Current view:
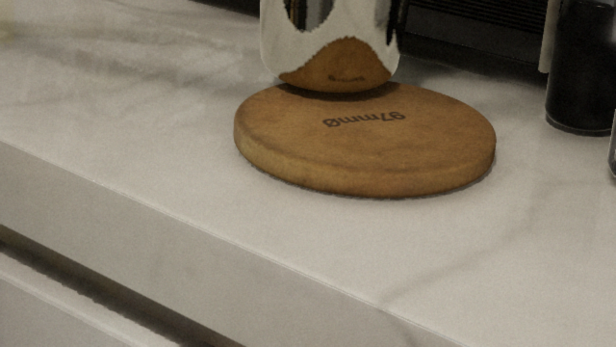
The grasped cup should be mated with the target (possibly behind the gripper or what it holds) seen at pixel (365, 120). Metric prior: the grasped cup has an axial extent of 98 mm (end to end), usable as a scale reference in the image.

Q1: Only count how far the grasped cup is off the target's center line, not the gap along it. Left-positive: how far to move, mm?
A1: -16.3 mm

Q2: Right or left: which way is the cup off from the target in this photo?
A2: It's off to the left.

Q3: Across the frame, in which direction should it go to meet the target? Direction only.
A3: right

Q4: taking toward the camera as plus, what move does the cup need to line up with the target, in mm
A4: +38.8 mm

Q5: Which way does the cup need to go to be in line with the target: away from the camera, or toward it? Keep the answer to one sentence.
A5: It needs to go toward the camera.
